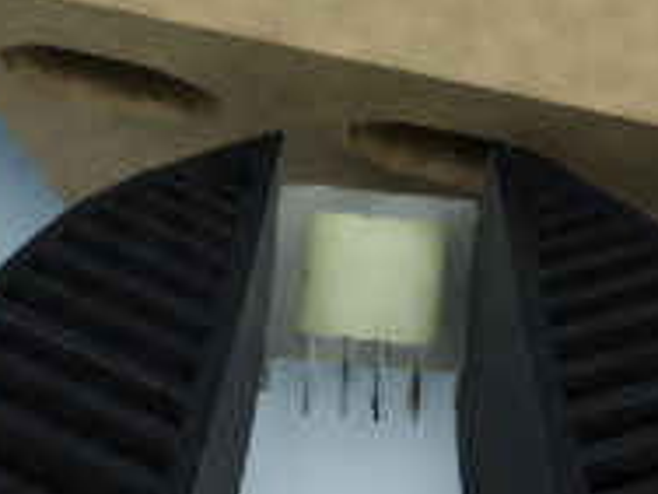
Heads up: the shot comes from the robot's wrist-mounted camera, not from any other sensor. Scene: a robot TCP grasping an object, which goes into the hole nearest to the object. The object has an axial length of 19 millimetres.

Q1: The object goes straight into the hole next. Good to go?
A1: No. Tilt the object's back end 6.7° left and 10.6° towards the camera, pivoting on its leading end. Shift the object 6.2 mm right and 3.0 mm towards the camera. Then guide it straight in.
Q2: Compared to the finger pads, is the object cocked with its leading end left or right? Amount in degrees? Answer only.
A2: Right, 1.1°
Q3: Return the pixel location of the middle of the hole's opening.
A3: x=456, y=160
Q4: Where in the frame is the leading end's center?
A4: x=379, y=193
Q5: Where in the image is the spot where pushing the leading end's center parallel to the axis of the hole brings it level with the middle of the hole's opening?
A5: x=387, y=154
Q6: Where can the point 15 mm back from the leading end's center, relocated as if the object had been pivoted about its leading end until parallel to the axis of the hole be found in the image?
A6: x=342, y=364
